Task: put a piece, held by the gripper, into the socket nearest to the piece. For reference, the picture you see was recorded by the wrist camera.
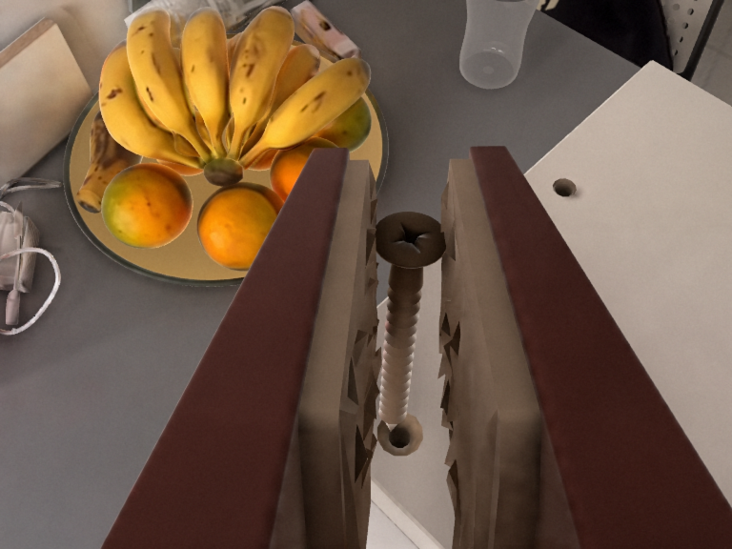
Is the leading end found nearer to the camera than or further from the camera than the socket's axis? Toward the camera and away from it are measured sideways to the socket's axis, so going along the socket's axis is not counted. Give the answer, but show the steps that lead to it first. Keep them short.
Leading end at (390, 431), socket at (400, 433)
Gap along the axis ≈ 22.7 mm
Pushed straight in, it lands at (387, 475)
Its miss has a component of 43.0 px nearer to the camera
Scale that way ≈ 6.05 px/mm
Offset = 43.0 / 6.05 = 7.1 mm
Answer: Nearer
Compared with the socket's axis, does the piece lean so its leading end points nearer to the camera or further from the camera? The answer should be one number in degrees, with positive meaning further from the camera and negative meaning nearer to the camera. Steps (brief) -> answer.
Leading end at (390, 431)
30 mm back along its center line: (405, 282)
If it were straight, that would be at (399, 335)
The difference has a component of 56.4 px further from the camera
At about 8.92 px/mm, that's 56.4 / 8.92 = 6.3 mm
Its rear end leans asin(6.3 / 30) = 12° that way, so its leading end points nearer to the camera
Answer: -12
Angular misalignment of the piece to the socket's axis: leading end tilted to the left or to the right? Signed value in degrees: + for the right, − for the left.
0
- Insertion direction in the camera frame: [0.00, 0.50, 0.86]
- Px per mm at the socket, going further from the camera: 5.9
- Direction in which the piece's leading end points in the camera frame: [-0.02, 0.67, 0.74]
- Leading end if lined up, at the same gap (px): (406, 382)
